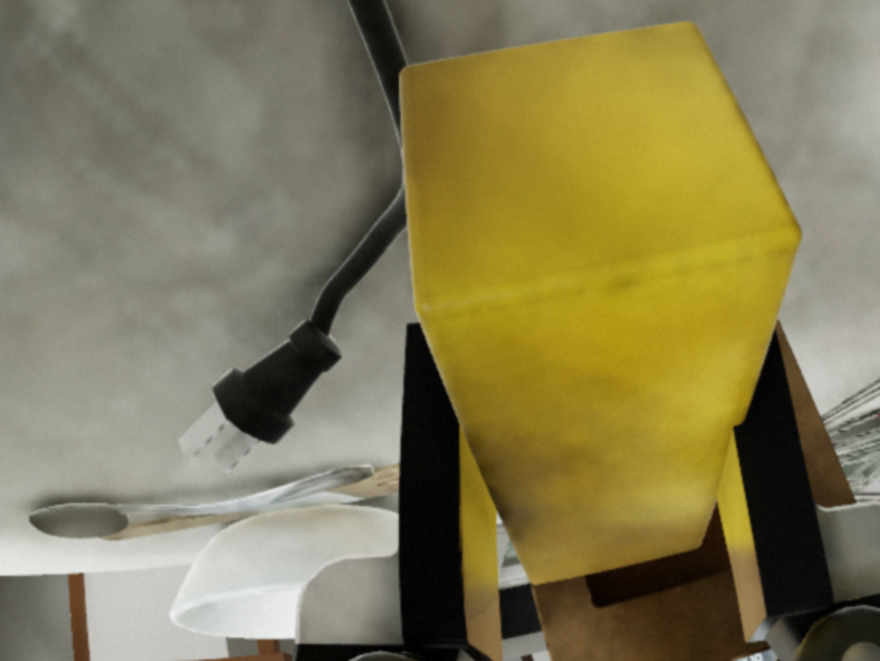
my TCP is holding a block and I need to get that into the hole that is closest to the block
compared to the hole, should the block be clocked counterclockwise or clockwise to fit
counterclockwise
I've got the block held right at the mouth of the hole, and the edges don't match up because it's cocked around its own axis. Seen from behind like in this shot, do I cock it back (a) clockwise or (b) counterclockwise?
b
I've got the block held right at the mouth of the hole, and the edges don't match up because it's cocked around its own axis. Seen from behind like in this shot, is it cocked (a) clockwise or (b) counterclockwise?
a
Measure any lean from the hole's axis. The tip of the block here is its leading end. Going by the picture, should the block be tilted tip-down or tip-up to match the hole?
tip-up
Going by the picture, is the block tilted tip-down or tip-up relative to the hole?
tip-down
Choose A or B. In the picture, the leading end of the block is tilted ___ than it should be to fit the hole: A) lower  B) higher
A
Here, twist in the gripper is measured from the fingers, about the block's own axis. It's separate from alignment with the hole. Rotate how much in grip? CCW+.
-8°
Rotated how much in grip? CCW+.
+8°
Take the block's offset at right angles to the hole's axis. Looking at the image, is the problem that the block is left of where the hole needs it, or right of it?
It's left of it.
